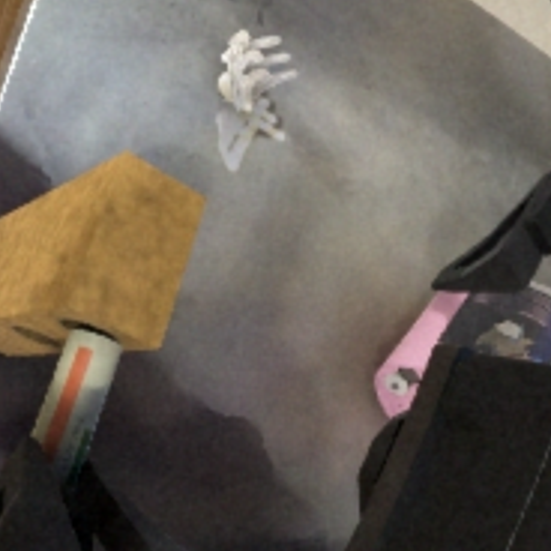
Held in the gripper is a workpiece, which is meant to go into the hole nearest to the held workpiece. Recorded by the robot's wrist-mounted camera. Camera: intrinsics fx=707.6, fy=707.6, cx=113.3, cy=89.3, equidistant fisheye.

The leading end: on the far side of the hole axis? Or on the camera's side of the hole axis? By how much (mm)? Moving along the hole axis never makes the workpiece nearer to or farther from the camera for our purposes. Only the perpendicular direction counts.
Hard to tell from this view: probably between 8.0 mm to the camera's side and 7.0 mm to the far side. A closer look or another angle would help.

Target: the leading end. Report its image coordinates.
(97, 337)

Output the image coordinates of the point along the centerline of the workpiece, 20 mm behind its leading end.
(71, 409)

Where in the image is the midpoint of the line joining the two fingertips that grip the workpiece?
(49, 465)

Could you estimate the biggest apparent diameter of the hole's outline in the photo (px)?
58

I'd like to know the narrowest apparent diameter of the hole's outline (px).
13

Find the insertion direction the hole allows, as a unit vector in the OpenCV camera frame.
[0.32, -0.79, 0.53]

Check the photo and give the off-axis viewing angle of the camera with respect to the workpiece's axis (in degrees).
77

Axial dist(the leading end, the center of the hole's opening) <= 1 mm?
Yes

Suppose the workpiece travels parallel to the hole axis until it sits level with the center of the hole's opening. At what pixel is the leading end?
(98, 335)
